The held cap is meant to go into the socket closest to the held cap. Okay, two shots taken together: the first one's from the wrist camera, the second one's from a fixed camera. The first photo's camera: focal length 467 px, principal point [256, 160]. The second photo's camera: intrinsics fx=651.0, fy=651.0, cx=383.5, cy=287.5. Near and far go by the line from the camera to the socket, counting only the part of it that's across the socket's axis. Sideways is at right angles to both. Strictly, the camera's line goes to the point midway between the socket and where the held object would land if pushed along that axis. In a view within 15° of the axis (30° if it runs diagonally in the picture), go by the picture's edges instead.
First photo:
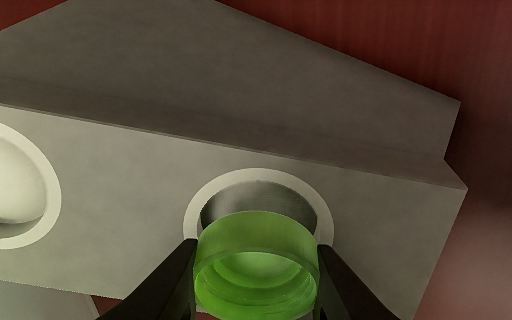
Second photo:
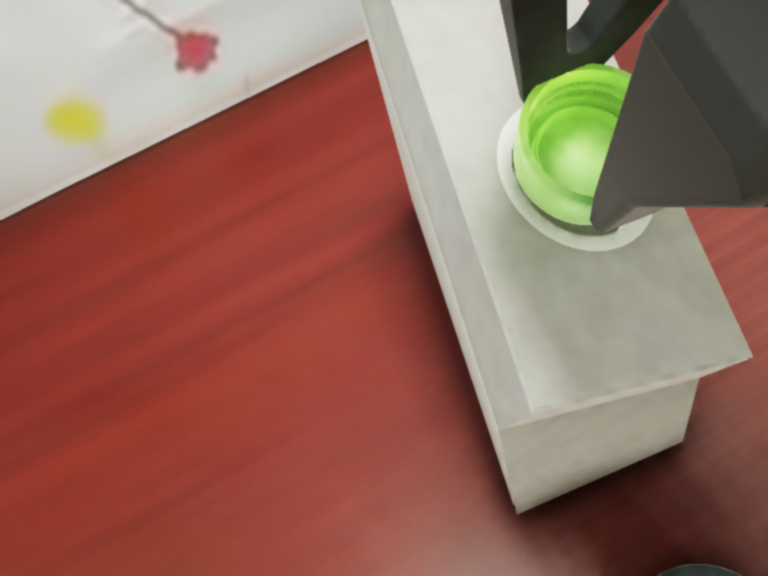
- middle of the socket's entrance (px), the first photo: [258, 233]
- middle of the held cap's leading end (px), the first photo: [257, 248]
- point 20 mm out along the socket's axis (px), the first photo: [257, 283]
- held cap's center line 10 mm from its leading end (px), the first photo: [256, 281]
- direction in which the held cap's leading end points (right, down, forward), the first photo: [0.02, -0.62, 0.78]
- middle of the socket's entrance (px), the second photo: [577, 171]
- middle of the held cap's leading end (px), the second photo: [580, 161]
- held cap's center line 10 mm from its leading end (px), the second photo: [592, 138]
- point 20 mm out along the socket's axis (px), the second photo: [624, 116]
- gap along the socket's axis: 4 mm
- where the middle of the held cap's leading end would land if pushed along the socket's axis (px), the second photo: [571, 172]
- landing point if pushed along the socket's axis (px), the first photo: [257, 239]

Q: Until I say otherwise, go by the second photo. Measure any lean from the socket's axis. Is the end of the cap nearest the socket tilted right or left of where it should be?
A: right

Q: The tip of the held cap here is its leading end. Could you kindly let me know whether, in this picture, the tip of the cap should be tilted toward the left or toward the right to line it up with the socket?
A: The tip should be tilted toward the left.

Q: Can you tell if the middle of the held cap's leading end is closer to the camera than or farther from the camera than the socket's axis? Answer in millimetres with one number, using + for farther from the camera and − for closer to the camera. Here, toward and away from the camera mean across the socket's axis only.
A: -1

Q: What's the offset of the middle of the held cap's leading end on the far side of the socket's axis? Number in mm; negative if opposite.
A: -1

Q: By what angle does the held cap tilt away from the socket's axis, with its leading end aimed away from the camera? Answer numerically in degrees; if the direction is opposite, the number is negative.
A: +13

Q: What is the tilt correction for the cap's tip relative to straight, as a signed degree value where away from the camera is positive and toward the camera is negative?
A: -13°

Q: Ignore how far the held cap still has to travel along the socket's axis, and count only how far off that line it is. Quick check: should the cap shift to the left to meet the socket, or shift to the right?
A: It should shift to the right.

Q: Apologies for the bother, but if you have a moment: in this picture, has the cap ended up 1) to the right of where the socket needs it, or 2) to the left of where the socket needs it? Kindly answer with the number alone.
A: 2
